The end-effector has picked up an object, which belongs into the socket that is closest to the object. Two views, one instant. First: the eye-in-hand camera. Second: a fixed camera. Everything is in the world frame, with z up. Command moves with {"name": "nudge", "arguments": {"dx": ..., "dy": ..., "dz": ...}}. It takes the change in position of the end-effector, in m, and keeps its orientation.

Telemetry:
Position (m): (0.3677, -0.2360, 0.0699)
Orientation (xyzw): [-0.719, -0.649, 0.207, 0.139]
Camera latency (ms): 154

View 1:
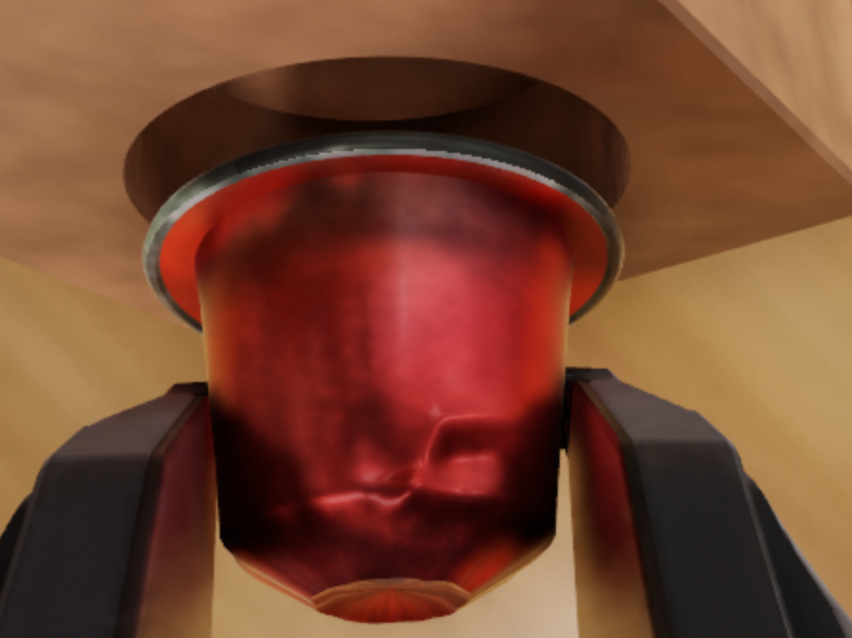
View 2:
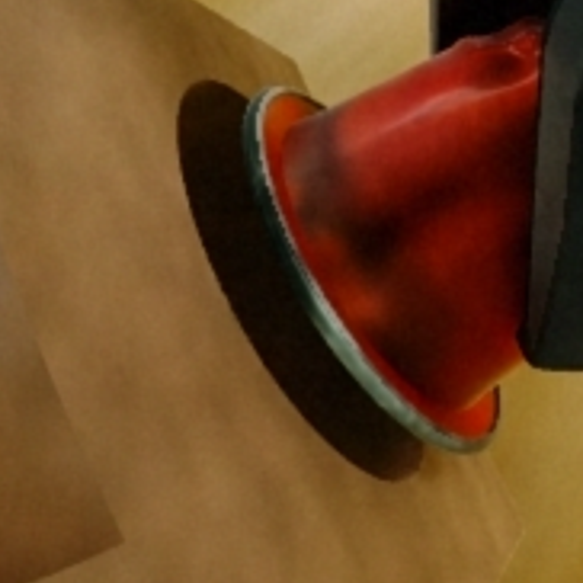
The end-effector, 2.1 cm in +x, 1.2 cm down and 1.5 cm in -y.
{"name": "nudge", "arguments": {"dx": 0.0210, "dy": -0.0150, "dz": -0.0120}}
